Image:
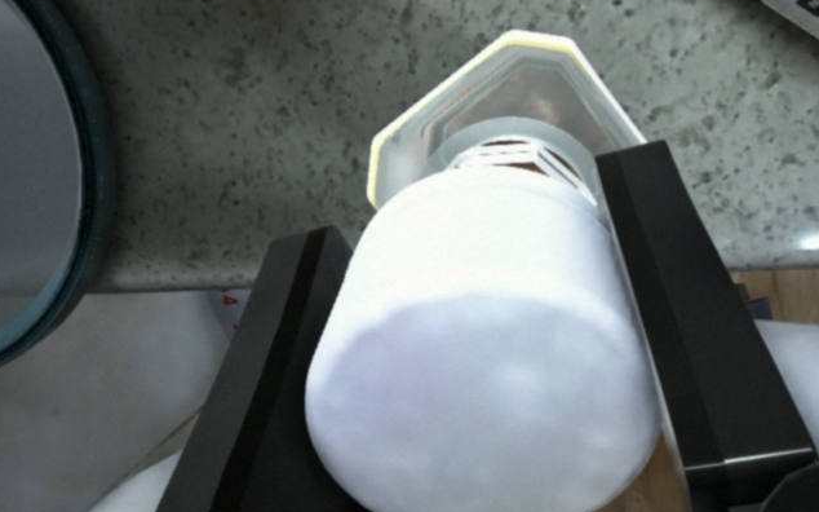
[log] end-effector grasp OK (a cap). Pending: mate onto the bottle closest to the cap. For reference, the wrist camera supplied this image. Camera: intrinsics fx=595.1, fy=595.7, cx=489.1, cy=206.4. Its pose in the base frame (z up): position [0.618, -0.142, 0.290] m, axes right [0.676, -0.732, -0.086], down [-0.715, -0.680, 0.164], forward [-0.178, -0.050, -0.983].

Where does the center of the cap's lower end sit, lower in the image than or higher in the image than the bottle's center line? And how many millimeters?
lower, 3 mm

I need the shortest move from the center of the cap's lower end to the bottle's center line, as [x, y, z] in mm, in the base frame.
[2.7, 1.2, 0.0]

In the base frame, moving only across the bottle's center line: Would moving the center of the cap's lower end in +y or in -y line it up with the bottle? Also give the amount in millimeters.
+y, 1 mm

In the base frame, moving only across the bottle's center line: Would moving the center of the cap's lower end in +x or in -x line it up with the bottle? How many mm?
+x, 3 mm

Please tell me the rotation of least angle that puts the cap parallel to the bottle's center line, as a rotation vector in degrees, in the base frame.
[-12, 8, 0]

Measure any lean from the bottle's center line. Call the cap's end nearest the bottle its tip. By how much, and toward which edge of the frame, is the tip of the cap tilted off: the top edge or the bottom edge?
14° toward the top edge

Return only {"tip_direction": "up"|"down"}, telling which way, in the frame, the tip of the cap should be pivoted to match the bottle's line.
{"tip_direction": "down"}

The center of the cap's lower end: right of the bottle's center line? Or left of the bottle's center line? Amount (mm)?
left, 1 mm

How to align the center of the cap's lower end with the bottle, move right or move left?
right
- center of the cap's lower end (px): [490, 288]
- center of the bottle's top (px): [503, 247]
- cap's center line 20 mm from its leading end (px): [483, 412]
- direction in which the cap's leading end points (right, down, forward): [0.03, -0.40, 0.91]

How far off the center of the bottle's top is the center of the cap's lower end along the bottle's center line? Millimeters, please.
Unclear when looking along the axis: about 0 to 11 mm. A look from the side would help.
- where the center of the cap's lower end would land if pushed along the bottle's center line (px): [496, 268]
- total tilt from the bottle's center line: 15°
